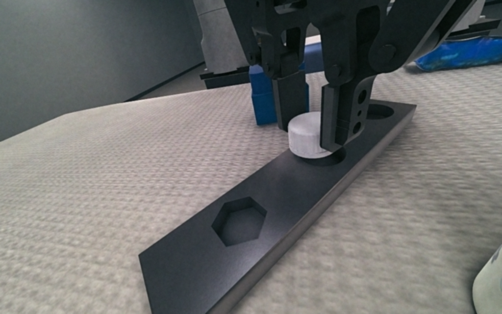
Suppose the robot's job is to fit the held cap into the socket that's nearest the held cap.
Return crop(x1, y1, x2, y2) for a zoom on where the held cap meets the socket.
crop(260, 90, 360, 190)
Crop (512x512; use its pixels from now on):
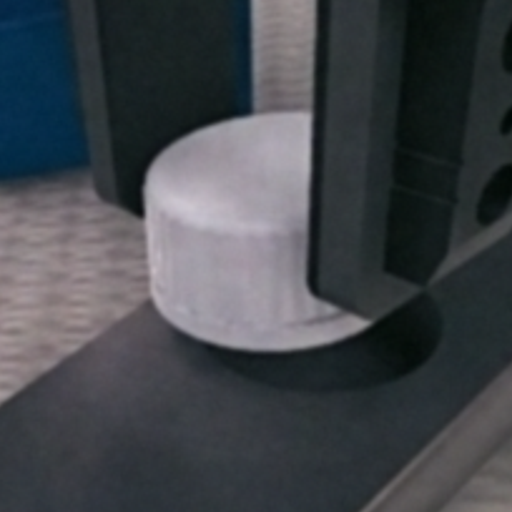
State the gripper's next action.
Move the held cap 6.1 mm to the right and 4.2 mm away from the viewer. Then slide it straight in.
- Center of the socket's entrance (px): x=315, y=318
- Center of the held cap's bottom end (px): x=270, y=280
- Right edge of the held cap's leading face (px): x=399, y=278
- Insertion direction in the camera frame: [0.20, 0.79, 0.58]
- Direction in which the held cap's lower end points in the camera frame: [0.21, 0.79, 0.57]
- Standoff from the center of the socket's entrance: 9.5 mm
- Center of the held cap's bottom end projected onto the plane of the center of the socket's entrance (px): x=270, y=335
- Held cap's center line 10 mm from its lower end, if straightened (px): x=270, y=217
